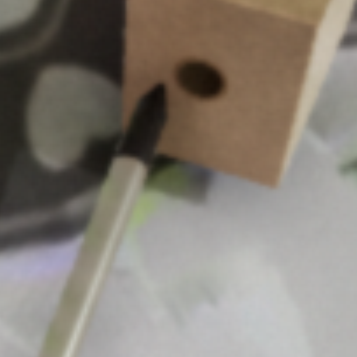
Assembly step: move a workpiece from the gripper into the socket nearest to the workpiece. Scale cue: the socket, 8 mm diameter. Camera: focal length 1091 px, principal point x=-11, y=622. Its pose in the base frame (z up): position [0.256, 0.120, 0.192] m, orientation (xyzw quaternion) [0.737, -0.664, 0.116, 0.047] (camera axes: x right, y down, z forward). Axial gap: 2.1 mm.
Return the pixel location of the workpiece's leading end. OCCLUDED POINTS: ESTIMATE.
x=161, y=85
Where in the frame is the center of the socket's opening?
x=200, y=79
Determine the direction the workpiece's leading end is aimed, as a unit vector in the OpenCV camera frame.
[0.35, -0.92, 0.19]
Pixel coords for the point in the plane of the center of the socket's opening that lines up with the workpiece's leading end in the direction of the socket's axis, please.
x=165, y=76
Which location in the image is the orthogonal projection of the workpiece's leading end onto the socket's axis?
x=196, y=89
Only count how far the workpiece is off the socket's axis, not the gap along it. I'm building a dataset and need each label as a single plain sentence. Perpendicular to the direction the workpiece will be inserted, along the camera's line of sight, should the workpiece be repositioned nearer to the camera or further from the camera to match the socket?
It should be repositioned nearer to the camera.
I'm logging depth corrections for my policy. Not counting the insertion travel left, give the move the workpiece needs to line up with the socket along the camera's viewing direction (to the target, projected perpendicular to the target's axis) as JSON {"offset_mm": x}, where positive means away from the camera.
{"offset_mm": -2.9}
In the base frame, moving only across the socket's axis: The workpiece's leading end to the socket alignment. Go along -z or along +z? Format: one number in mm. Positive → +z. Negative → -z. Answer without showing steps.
3.6
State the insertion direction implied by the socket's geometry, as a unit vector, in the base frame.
[0.95, -0.32, 0.00]
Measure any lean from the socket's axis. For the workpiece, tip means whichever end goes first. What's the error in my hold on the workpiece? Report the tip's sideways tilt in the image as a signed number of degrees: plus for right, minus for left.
-3°
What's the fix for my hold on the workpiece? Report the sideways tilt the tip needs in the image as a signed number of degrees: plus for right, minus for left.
3°
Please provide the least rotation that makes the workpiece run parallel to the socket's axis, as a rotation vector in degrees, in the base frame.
[0, -1, -3]
